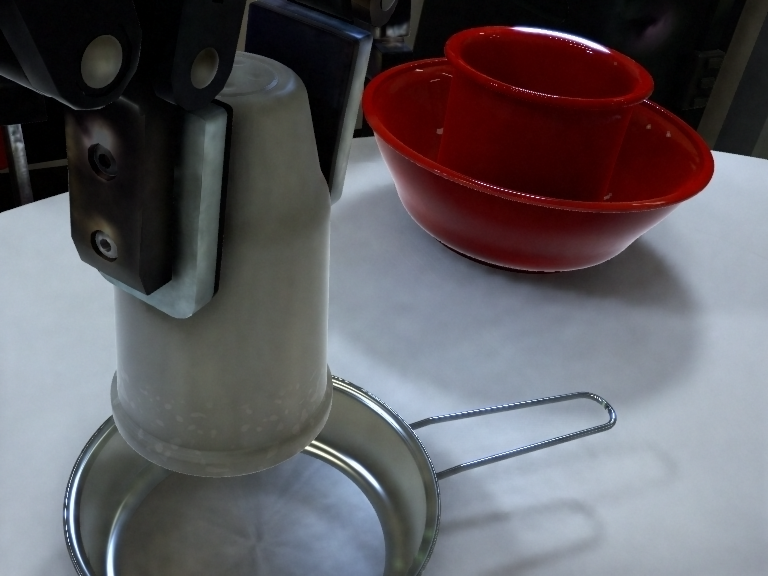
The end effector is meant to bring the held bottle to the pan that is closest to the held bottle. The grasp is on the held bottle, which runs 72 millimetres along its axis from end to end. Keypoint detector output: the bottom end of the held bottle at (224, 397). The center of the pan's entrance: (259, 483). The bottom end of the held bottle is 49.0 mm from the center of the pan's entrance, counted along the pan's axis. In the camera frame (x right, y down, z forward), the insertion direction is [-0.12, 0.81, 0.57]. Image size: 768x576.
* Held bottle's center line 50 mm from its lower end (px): (222, 191)
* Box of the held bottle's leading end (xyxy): [112, 330, 330, 480]
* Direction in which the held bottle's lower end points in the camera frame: [-0.11, 0.81, 0.57]
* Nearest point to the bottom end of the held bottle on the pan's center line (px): (266, 344)
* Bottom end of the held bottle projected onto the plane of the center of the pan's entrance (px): (223, 540)
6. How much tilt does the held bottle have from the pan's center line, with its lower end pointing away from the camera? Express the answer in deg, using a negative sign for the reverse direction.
0
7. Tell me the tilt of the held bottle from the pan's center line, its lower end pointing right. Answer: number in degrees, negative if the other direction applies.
1
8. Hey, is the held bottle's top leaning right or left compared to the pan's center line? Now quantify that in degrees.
Left, 1°
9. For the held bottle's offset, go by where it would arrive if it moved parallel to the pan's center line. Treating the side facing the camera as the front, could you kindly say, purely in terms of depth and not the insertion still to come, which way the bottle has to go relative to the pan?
Toward the back
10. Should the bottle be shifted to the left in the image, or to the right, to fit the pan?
It should be shifted to the right.
